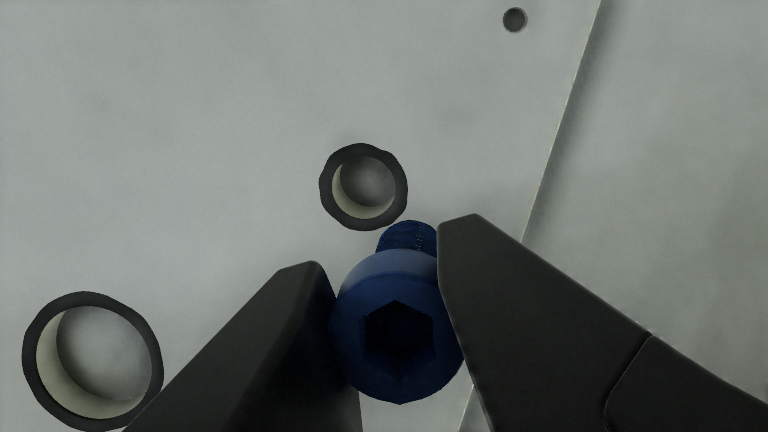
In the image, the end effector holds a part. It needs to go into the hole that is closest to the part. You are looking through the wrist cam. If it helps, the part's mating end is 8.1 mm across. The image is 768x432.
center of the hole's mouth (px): (363, 188)
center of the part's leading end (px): (410, 251)
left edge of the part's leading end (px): (376, 251)
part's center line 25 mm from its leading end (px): (398, 327)
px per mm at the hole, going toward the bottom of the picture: 7.0

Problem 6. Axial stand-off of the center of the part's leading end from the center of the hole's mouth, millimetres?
Unclear when looking along the axis: about 9 to 23 mm. A look from the side would help.
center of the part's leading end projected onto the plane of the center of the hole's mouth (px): (418, 216)
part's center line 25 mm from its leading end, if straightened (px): (396, 317)

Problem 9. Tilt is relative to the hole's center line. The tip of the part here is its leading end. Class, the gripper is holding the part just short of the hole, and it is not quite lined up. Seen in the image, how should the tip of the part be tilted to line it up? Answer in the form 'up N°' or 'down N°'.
down 2.3°

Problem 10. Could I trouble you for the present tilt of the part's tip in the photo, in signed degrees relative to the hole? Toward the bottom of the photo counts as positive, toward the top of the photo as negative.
-2.3°

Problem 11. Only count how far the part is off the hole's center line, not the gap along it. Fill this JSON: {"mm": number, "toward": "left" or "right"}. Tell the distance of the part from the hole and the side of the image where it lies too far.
{"mm": 7.8, "toward": "right"}

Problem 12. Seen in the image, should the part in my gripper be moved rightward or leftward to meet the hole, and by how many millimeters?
Leftward, 7.8 mm

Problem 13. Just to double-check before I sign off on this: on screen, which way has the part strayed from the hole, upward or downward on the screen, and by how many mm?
Downward, 3.9 mm

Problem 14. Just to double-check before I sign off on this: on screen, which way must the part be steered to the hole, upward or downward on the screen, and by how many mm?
Upward, 3.9 mm
